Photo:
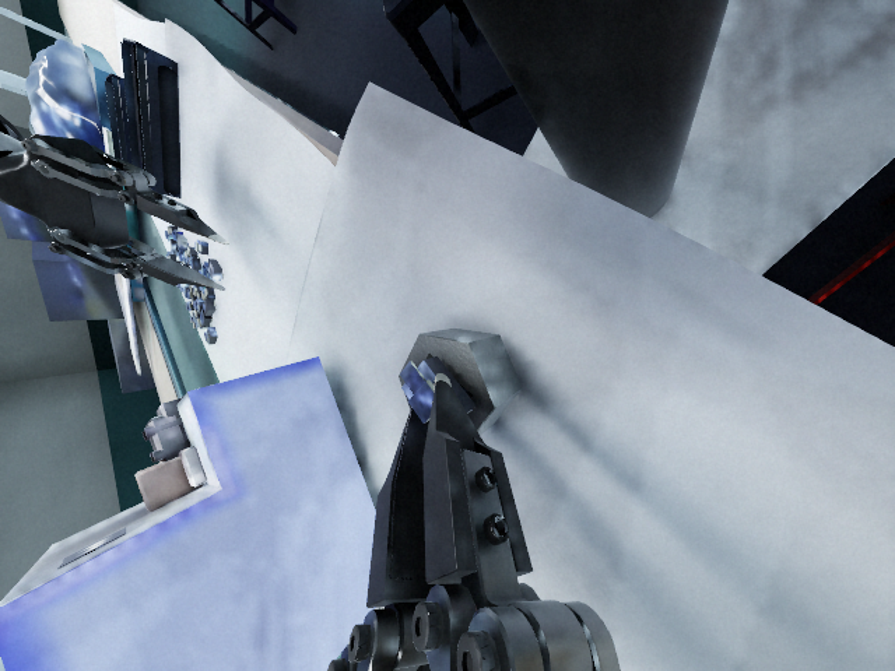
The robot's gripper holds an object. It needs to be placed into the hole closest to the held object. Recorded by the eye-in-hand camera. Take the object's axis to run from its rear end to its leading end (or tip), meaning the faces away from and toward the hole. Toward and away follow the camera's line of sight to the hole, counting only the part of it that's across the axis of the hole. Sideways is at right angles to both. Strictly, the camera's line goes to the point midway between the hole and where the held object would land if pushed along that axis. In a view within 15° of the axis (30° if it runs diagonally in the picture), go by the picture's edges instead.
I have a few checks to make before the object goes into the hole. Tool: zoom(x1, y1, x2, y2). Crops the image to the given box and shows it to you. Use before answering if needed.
zoom(390, 340, 530, 480)
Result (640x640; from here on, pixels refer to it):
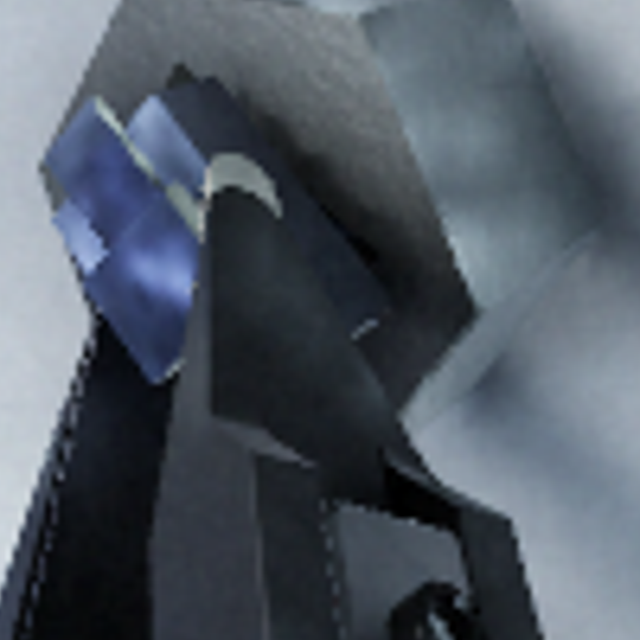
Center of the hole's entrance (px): [227, 229]
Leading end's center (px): [243, 245]
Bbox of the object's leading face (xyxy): [114, 75, 395, 414]
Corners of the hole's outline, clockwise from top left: [179, 60], [379, 257], [277, 403], [100, 206]
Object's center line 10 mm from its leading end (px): [176, 279]
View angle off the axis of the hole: 42°
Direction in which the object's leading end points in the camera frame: [0.57, -0.12, 0.81]
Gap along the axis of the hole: 1 mm
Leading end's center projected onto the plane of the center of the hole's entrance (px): [251, 241]
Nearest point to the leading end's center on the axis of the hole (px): [219, 233]
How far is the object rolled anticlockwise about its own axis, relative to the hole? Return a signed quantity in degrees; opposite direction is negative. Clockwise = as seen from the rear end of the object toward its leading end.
-9
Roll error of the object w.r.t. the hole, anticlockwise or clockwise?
Clockwise
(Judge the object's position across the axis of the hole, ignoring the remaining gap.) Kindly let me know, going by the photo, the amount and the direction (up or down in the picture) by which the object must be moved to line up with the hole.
Up, 2 mm
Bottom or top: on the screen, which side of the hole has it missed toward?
bottom
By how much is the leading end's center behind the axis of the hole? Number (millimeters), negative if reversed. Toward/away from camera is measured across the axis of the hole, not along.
-2
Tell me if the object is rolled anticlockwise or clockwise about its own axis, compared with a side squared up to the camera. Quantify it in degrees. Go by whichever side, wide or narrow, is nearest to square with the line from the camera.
Anticlockwise, 15°
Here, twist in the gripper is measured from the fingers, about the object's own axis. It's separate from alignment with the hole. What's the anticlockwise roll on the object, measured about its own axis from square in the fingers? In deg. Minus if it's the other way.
0
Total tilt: 2°
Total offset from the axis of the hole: 3 mm
